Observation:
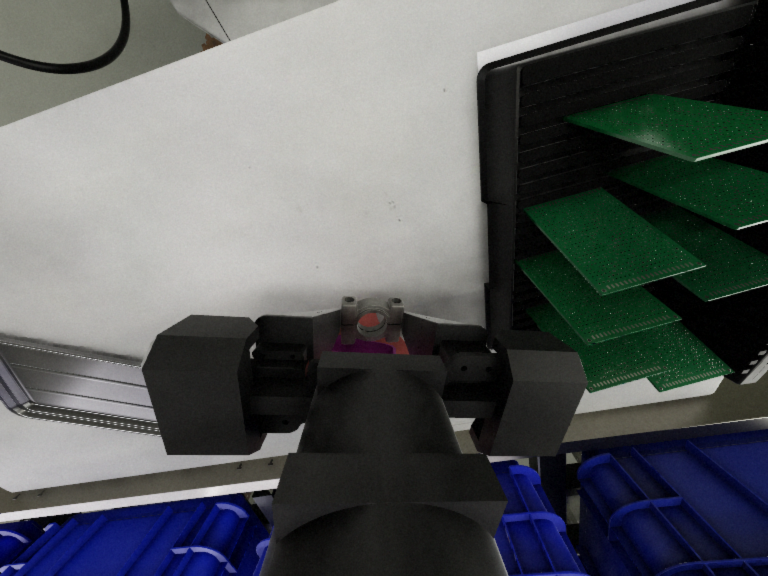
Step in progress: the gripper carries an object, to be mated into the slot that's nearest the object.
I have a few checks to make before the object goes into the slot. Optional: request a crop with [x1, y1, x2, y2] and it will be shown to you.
[280, 250, 430, 400]
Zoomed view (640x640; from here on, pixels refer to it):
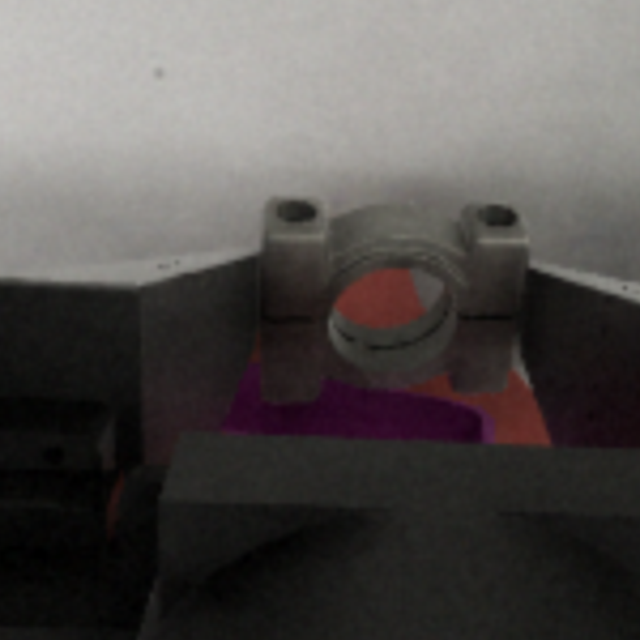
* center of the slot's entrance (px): (354, 416)
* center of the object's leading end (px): (381, 381)
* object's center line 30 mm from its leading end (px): (393, 254)
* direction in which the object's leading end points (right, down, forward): [-0.10, 0.88, 0.46]
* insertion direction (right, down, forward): [-0.26, 0.85, 0.46]
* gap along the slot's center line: 5.3 mm
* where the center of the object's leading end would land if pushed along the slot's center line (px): (375, 401)
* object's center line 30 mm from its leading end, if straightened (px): (418, 260)
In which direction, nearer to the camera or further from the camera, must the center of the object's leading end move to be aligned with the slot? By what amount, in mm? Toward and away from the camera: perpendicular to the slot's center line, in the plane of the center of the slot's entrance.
nearer, 6.0 mm
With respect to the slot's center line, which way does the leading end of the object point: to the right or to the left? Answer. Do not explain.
right
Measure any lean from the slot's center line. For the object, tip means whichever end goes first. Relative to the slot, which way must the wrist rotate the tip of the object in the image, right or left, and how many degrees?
Left, 9 degrees
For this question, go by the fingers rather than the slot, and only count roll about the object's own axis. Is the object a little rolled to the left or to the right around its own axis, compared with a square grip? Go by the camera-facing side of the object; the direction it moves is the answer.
right
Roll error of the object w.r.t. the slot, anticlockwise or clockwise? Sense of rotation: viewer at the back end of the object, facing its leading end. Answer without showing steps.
anticlockwise
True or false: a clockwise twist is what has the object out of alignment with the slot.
False
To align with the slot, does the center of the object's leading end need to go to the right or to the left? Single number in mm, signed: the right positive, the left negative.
-3.2
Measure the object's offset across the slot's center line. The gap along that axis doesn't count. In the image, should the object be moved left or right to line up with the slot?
Left
